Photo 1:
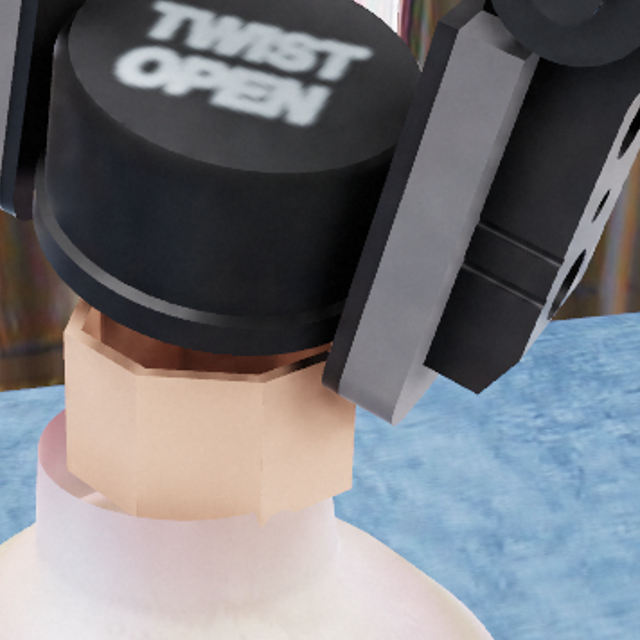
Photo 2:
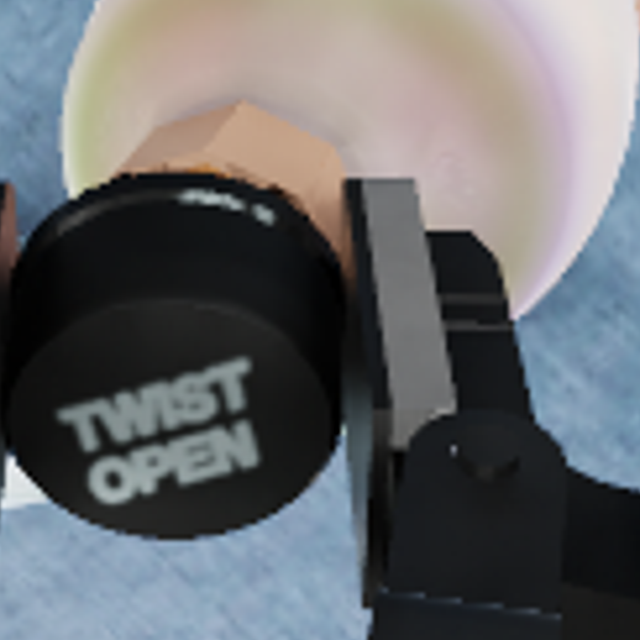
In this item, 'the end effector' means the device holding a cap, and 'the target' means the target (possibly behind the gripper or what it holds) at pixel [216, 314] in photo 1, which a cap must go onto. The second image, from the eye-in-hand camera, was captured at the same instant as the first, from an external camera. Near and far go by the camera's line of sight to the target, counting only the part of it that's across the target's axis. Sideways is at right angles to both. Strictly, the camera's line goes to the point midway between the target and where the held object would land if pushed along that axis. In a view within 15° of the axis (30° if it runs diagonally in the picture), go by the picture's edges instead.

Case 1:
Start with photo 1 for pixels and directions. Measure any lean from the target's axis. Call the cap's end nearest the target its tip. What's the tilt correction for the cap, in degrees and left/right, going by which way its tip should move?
8° right
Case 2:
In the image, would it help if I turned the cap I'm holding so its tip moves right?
Yes
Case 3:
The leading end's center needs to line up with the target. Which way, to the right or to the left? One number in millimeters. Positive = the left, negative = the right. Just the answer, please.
0.2
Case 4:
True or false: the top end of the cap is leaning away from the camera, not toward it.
False
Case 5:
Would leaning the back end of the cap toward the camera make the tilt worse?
Yes
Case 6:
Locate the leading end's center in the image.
(220,221)
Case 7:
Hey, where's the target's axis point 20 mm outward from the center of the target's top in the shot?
(219,99)
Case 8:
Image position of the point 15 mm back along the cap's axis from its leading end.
(248,82)
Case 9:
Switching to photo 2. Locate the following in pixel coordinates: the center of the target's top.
(205,275)
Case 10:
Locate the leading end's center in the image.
(178,307)
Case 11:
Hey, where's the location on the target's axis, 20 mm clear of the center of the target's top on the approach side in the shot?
(141,367)
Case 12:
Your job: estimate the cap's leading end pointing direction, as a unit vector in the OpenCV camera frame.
[0.04, -0.63, 0.78]
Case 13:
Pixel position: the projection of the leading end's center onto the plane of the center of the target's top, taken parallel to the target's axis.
(204,269)
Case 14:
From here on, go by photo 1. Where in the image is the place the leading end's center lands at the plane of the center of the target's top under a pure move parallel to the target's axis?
(218,312)
